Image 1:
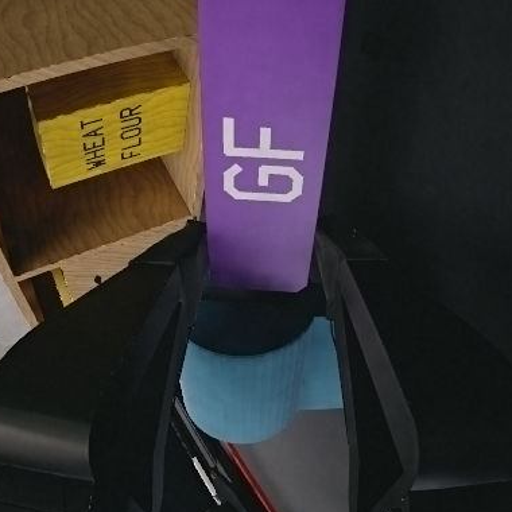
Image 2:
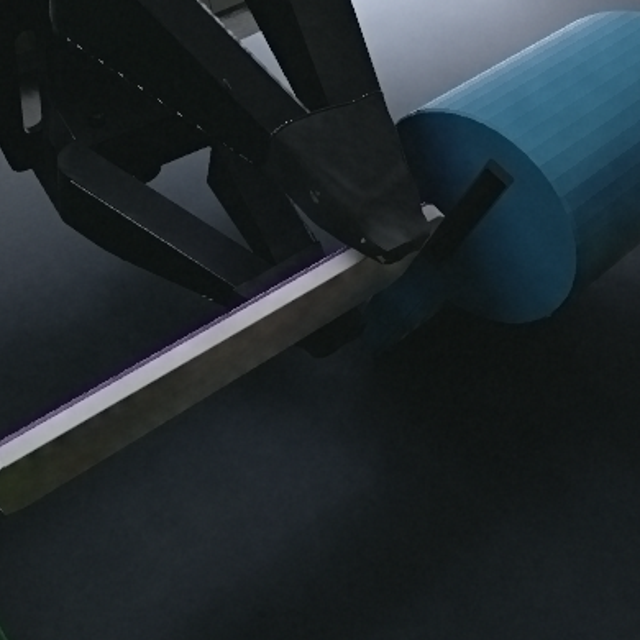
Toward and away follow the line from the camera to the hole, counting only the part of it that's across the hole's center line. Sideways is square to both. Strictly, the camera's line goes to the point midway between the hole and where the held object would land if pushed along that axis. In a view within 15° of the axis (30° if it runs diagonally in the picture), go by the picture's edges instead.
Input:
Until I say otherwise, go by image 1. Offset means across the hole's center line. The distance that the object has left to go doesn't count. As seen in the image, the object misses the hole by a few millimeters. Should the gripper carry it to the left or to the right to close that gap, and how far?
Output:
To the left, 5 mm
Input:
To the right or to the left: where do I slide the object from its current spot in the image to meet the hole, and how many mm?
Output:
To the left, 5 mm
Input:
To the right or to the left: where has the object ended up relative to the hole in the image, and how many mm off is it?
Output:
To the right, 5 mm
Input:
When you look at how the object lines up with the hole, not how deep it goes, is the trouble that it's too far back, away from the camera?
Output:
No
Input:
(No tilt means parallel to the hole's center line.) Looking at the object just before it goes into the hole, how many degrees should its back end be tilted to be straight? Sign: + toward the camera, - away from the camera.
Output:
-3°
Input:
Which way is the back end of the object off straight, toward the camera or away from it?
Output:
Toward the camera, by 3°.
